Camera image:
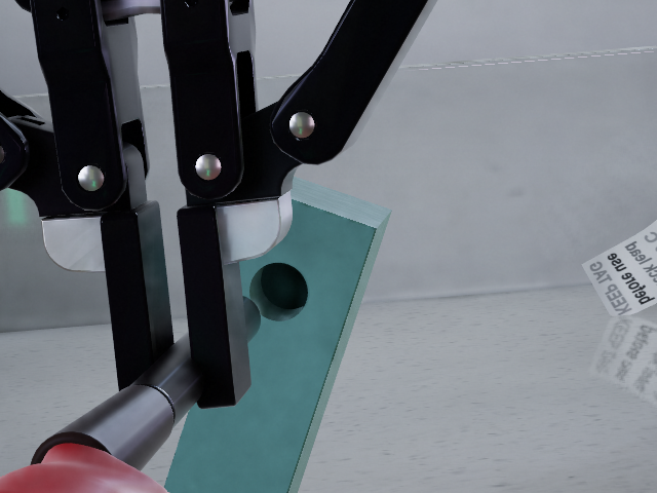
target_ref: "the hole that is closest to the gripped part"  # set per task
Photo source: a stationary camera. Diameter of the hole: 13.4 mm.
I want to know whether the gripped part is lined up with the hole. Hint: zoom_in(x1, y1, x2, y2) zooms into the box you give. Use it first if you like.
zoom_in(130, 210, 320, 400)
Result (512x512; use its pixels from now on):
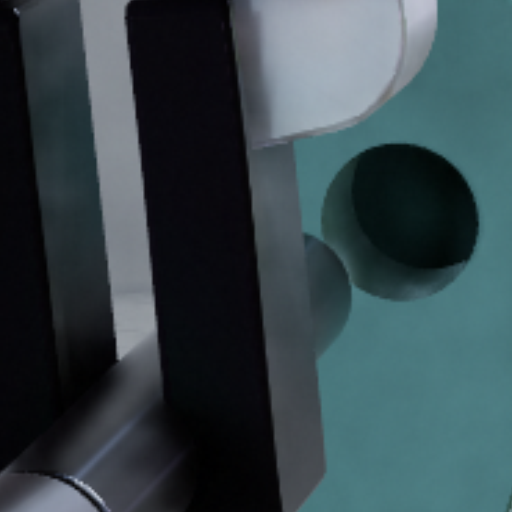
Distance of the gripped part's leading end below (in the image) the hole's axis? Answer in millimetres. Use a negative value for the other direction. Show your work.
Leading end at (289, 291), hole at (399, 222)
Gap along the axis ≈ 31.6 mm
Pushed straight in, it lands at (351, 229)
Its miss has a component of 7.9 px toward the bottom of the picture
Scale that way ≈ 11.73 px/mm
Offset = 7.9 / 11.73 = 0.7 mm
Answer: 0.7
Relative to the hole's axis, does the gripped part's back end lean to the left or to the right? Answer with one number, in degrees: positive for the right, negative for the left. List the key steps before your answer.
Leading end at (289, 291)
50 mm back along its center line: (179, 403)
If it were straight, that would be at (174, 406)
The difference has a component of 5.0 px to the right
At about 13.73 px/mm, that's 5.0 / 13.73 = 0.4 mm
Its back end leans asin(0.4 / 50) = 0° that way
Answer: 0
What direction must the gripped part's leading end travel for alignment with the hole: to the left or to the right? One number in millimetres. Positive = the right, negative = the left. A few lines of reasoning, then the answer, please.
Leading end at (289, 291), hole at (399, 222)
Gap along the axis ≈ 31.6 mm
Pushed straight in, it lands at (351, 229)
Its miss has a component of 48.1 px to the left
Scale that way ≈ 11.74 px/mm
Offset = 48.1 / 11.74 = 4.1 mm
Answer: 4.1
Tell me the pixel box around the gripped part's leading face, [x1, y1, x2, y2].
[225, 227, 353, 355]
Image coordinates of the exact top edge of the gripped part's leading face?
(289, 226)
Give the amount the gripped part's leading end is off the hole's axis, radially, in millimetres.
4.1
